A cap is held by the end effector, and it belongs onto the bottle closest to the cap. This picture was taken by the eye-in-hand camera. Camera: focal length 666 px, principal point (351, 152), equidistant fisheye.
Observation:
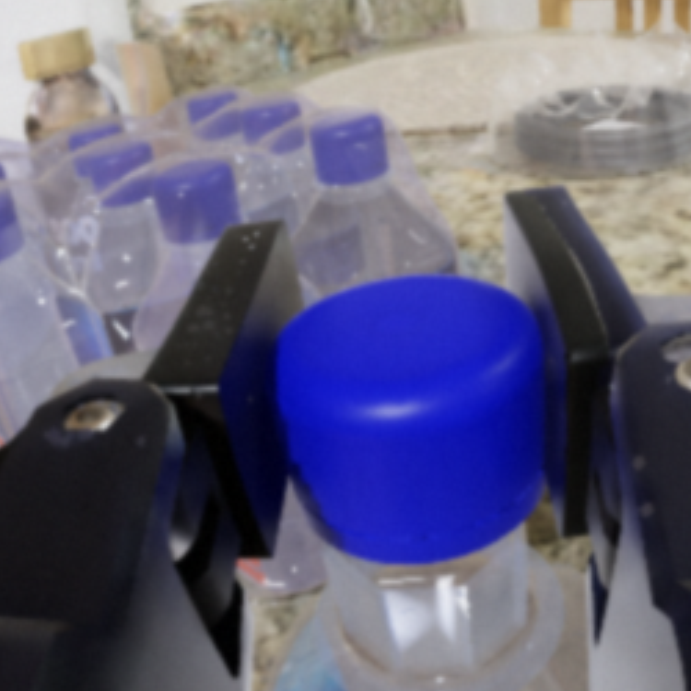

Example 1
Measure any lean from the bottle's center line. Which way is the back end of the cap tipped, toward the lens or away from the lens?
Away from the lens

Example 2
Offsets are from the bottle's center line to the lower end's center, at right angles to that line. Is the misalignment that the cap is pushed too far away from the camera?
Yes

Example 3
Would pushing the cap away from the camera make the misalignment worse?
Yes

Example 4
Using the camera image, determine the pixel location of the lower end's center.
(421, 473)

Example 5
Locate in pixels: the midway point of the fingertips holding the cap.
(402, 282)

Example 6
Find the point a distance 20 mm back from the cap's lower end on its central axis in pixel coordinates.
(399, 327)

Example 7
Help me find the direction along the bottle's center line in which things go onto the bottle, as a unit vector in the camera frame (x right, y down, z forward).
[0.15, 0.95, 0.28]

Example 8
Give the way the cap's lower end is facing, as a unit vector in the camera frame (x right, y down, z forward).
[0.16, 0.96, 0.22]

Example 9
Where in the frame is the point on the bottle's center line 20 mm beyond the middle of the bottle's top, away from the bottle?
(403, 384)

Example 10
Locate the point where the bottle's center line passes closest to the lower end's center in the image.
(421, 504)

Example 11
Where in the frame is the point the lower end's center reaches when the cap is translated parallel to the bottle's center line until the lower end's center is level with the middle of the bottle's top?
(424, 490)

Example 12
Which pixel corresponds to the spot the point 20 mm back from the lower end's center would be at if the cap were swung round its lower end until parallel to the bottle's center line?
(401, 332)
